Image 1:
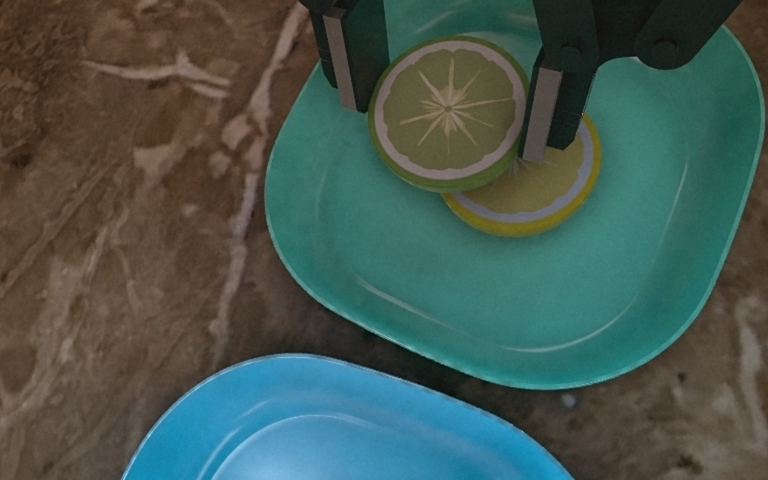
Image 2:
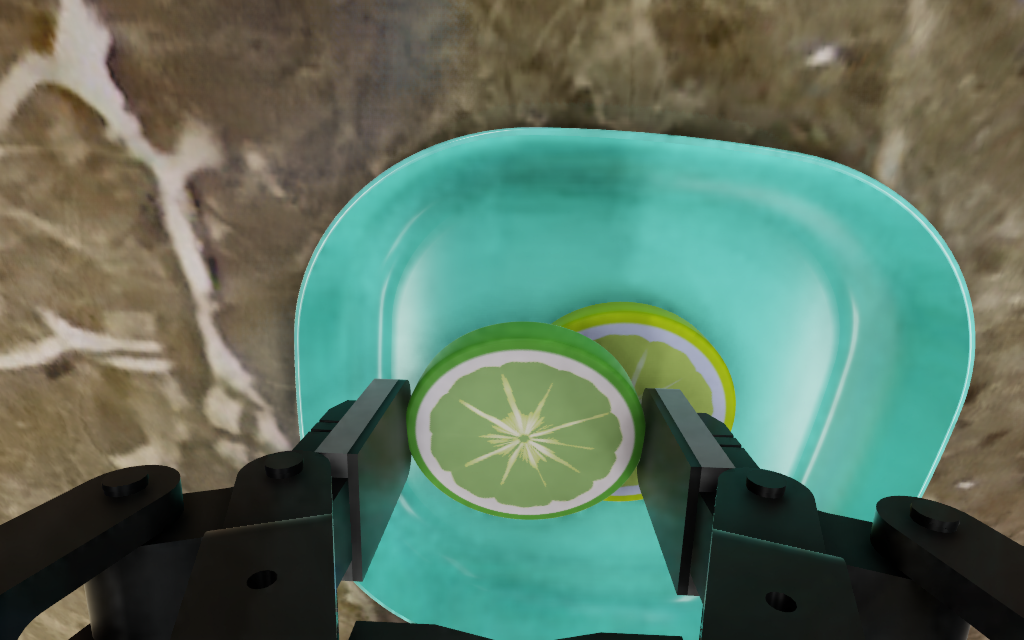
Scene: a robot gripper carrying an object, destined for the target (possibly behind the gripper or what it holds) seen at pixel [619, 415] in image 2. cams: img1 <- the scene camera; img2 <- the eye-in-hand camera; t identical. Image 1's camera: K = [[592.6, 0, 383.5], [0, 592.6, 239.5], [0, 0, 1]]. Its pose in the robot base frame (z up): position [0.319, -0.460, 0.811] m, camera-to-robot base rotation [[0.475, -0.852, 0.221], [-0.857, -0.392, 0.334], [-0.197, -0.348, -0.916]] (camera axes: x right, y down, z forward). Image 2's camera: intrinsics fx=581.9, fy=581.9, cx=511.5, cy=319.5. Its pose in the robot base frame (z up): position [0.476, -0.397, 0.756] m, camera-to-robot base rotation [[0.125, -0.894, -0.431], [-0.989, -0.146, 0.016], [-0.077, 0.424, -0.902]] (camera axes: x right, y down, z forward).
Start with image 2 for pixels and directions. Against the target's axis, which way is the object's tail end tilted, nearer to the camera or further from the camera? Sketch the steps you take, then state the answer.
Leading end at (525, 413)
10 mm back along its center line: (523, 445)
If it were straight, that would be at (522, 441)
The difference has a component of 4.1 px further from the camera
At about 3.98 px/mm, that's 4.1 / 3.98 = 1.0 mm
Its tail end leans asin(1.0 / 10) = 6° that way, so its leading end points nearer to the camera
So: further
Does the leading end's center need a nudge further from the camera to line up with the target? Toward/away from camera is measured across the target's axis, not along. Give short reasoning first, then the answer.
Image 2: leading end at (525, 413), target at (619, 415)
Image 1: leading end at (451, 120), target at (513, 152)
Let g be the gap along the axis, d the offset away from image 2's camera, and s the offset to the right in image 2
s ≈ -21.0 mm
In image 2 it looks -3.1 mm out along the axis: 0.57 g + 0.81 d + 0.11 s = -3.1
In image 1 it looks 10.4 mm out along the axis: 0.48 g - 0.86 d - 0.2 s = 10.4
Solving: g = 4.9 mm, d = -4.5 mm
So: yes
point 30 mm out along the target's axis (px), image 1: (514, 97)
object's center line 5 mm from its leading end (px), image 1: (449, 113)
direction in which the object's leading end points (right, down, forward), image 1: [0.22, 0.25, 0.94]
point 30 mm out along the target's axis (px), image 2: (634, 510)
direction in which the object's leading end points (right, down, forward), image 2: [0.06, -0.52, 0.85]
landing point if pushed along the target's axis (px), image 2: (526, 400)
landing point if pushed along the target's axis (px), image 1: (452, 128)
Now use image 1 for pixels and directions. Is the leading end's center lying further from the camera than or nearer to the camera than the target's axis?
further
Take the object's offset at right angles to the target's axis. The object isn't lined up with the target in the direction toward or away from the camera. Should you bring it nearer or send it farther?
Nearer
